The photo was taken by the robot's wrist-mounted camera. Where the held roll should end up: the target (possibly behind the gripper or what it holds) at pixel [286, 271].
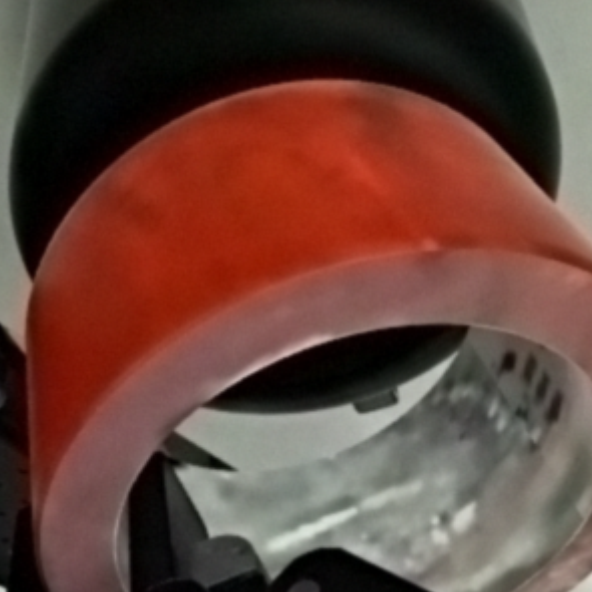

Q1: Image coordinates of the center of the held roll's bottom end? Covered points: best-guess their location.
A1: (286, 334)
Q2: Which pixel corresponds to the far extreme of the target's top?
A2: (297, 399)
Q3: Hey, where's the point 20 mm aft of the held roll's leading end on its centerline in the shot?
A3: (314, 402)
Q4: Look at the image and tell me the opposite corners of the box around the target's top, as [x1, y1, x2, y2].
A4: [91, 89, 487, 399]
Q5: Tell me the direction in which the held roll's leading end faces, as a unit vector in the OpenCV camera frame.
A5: [-0.16, -0.69, 0.71]
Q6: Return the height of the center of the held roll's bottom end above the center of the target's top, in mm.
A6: 20
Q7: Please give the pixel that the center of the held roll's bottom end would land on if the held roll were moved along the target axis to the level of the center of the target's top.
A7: (280, 266)
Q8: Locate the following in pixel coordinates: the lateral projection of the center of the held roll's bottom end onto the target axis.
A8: (292, 339)
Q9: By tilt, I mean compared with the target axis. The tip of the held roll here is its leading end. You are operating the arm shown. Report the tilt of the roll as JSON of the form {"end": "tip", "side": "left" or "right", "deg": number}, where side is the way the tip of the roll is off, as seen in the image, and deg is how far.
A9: {"end": "tip", "side": "left", "deg": 11}
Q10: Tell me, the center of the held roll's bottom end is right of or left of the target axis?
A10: Left
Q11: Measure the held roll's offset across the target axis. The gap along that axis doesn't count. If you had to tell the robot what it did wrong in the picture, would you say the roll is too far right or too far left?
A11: I'd say it's too far left.
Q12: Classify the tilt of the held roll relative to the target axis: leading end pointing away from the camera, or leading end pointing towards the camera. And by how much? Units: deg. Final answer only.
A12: 6° away
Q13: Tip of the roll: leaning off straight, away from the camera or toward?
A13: Away
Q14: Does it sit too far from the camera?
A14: No.
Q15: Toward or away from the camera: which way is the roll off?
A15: Toward the camera
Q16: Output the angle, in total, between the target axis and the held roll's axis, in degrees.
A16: 12
